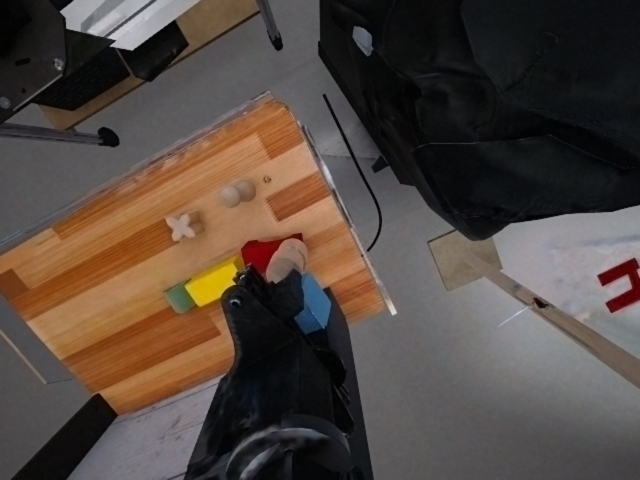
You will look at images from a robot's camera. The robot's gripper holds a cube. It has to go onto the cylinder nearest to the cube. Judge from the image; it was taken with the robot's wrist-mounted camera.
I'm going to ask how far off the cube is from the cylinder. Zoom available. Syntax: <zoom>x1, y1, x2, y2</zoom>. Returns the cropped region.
<zoom>260, 230, 380, 350</zoom>
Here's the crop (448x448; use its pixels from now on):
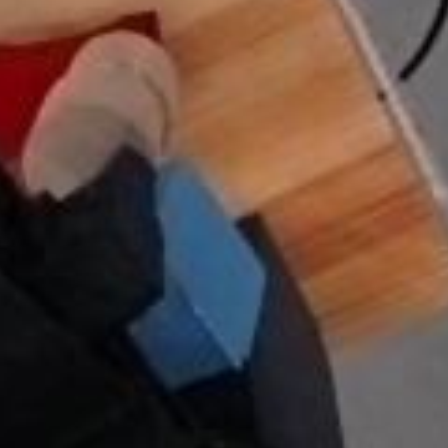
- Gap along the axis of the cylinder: 24.2 mm

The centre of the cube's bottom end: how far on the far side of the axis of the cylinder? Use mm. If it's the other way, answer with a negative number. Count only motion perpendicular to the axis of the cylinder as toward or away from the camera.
0.8
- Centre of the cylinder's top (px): (88, 166)
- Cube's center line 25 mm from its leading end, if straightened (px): (153, 305)

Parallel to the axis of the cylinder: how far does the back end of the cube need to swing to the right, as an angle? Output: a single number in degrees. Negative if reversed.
6.7

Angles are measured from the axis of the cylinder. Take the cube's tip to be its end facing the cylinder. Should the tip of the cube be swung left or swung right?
It should be swung left.
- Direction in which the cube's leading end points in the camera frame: [0.16, -0.41, 0.90]
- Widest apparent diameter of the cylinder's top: 133 px
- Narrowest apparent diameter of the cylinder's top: 122 px
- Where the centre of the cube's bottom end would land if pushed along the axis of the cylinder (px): (169, 189)
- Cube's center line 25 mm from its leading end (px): (131, 324)

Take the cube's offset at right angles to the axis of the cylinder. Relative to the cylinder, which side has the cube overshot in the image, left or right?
Right

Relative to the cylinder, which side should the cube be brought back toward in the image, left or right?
Left

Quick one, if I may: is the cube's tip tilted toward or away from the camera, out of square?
Toward

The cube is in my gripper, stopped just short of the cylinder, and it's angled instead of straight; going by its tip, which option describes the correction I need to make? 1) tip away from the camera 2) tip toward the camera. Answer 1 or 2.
1
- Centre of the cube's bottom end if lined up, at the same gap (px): (71, 215)
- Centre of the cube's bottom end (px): (163, 239)
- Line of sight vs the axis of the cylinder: 23.5°
